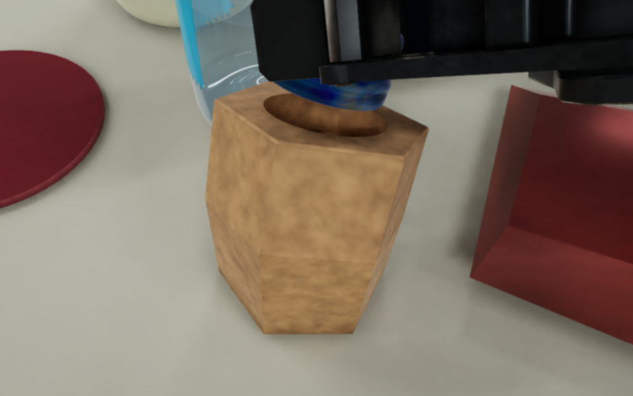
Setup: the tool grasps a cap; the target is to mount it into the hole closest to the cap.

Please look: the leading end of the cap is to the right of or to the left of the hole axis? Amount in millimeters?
1.8 mm left
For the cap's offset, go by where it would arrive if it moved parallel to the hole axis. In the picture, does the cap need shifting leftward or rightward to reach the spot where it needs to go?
It needs shifting rightward.
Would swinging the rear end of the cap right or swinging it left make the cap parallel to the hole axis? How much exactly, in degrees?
6° left
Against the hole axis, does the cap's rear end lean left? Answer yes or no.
No
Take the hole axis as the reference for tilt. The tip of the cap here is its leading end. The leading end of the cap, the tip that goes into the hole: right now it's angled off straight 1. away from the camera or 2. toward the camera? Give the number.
1
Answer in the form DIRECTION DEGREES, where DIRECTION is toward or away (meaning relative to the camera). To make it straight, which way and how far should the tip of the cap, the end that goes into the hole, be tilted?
toward 2
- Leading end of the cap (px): (324, 85)
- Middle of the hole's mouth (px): (326, 113)
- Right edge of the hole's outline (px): (387, 125)
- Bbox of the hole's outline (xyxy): [263, 93, 387, 136]
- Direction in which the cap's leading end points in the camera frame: [-0.26, 0.84, 0.48]
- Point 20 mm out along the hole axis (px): (341, 33)
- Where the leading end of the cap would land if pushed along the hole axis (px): (319, 111)
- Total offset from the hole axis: 1.9 mm
